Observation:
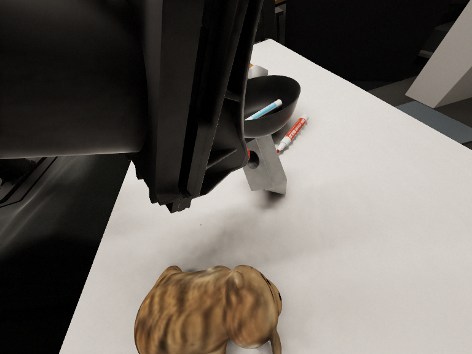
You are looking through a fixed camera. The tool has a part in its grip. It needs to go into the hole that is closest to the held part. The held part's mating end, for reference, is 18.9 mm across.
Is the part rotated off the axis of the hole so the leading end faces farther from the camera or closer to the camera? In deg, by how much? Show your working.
If it were straight, the part would be seen about 46° from end-on
It's seen about 46° from end-on
Its rear end leans 46 - 46 = 0°
Answer: 0°
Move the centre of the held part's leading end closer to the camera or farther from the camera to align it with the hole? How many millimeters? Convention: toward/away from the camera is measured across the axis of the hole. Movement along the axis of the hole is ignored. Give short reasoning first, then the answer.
Leading end at (244, 153), hole at (251, 159)
Gap along the axis ≈ 21.9 mm
Pushed straight in, it lands at (257, 150)
Its miss has a component of 8.0 px closer to the camera
Scale that way ≈ 0.59 px/mm
Offset = 8.0 / 0.59 = 13.6 mm
Answer: 13.6 mm farther
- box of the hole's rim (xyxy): [244, 150, 259, 169]
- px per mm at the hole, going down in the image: 0.8
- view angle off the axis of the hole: 44°
